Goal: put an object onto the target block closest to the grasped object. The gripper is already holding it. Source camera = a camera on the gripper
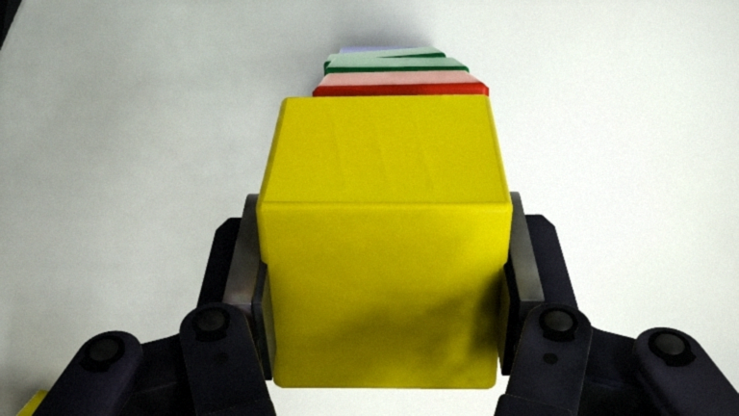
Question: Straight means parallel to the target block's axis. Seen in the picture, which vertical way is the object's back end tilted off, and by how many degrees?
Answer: Down, 20°
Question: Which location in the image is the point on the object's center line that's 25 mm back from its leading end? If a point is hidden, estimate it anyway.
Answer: (386, 239)
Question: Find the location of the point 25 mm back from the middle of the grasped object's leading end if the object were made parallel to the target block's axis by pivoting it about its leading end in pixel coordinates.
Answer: (387, 205)
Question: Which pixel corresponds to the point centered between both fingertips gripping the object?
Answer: (384, 215)
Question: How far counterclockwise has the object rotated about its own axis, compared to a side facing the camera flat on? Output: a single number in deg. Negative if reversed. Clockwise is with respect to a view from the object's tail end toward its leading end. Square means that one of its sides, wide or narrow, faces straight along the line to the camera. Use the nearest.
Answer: 0
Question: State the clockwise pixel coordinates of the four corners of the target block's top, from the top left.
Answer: (310, 86), (489, 82), (487, 251), (317, 254)
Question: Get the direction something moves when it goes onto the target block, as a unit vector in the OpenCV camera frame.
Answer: [0.01, -0.24, 0.97]
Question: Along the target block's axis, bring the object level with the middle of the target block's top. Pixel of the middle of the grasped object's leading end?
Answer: (384, 163)
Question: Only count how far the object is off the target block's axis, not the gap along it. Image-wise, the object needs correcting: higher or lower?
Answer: Lower
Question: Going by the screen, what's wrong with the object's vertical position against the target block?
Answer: It's high
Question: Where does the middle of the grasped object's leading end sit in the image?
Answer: (385, 182)
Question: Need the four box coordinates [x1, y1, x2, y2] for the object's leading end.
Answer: [279, 91, 490, 261]
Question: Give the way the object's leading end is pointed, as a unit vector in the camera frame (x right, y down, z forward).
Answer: [0.01, -0.55, 0.83]
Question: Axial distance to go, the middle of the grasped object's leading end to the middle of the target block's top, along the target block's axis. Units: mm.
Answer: Can't tell exactly from nearly end-on: probably 15 to 40 mm. A side view would help.
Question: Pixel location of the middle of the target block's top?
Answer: (401, 170)
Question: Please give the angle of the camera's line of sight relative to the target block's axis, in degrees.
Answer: 12
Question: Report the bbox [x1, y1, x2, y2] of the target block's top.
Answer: [310, 82, 489, 254]
